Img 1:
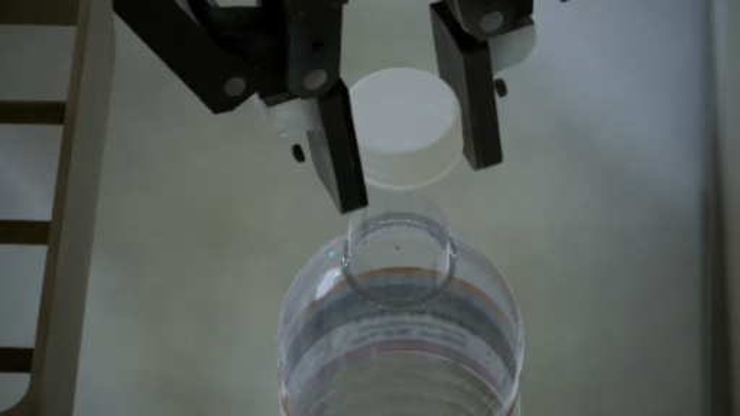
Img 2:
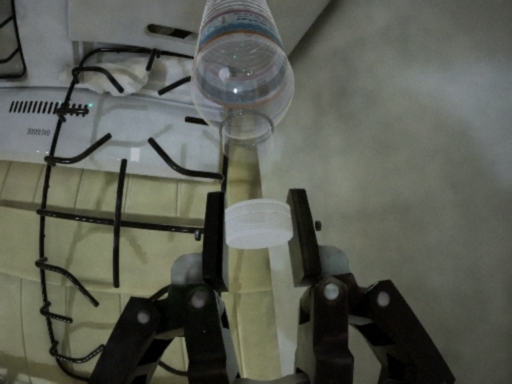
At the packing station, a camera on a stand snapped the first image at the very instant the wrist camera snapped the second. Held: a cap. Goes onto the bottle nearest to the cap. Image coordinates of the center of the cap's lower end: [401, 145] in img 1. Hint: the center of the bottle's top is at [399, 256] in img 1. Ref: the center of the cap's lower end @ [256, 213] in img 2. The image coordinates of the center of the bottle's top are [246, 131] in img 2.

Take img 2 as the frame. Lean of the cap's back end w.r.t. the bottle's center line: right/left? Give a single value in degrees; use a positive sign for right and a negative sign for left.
0

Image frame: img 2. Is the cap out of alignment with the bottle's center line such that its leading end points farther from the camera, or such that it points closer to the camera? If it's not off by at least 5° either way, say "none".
none
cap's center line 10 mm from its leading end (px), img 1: [400, 116]
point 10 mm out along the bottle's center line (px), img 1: [399, 231]
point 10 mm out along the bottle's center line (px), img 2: [248, 147]
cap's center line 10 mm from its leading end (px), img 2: [258, 236]
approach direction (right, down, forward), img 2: [-0.09, -0.91, 0.40]
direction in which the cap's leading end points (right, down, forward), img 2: [-0.10, -0.89, 0.45]
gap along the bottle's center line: 43 mm
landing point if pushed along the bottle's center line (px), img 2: [248, 131]
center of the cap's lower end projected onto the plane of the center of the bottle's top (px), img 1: [402, 255]
